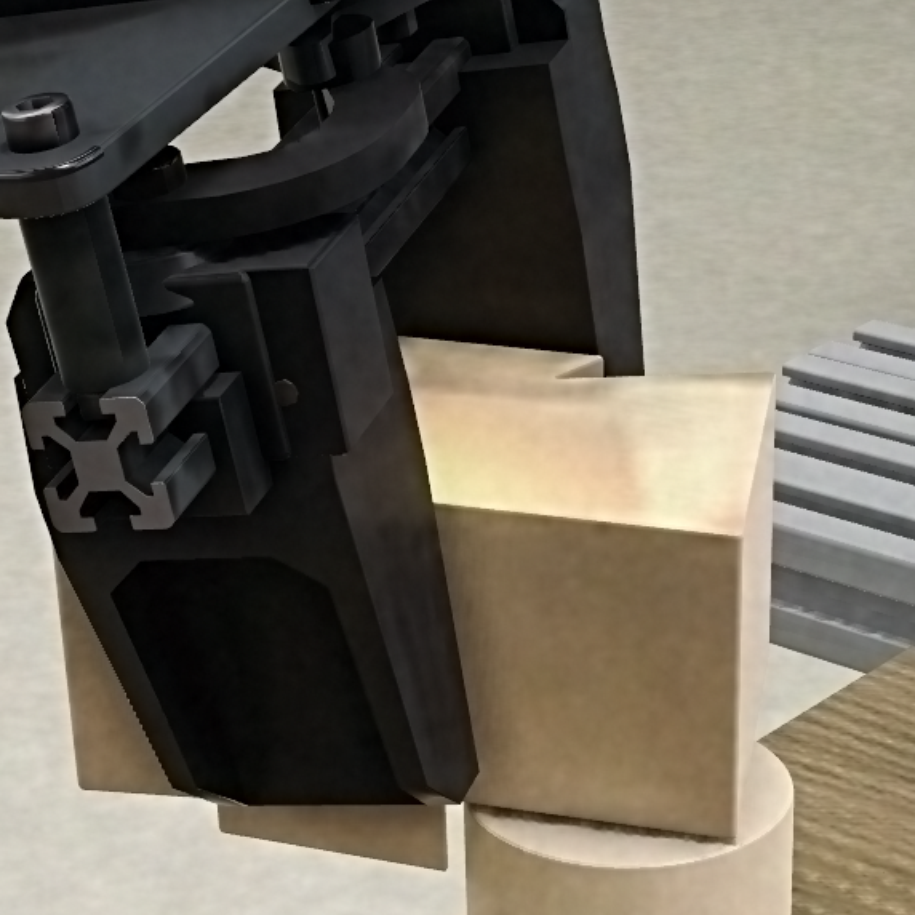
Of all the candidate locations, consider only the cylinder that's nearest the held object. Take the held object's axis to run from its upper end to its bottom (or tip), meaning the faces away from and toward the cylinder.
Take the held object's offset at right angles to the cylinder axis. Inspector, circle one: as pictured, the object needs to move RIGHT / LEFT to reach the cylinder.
Right
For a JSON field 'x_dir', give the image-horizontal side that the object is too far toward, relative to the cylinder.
left
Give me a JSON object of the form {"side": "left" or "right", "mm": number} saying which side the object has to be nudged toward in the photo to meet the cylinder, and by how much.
{"side": "right", "mm": 19.0}
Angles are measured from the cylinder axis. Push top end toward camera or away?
away
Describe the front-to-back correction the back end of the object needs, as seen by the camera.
Leaning away from the camera
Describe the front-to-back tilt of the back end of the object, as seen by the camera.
Leaning toward the camera
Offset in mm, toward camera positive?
-7.7 mm
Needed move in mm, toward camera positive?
7.7 mm
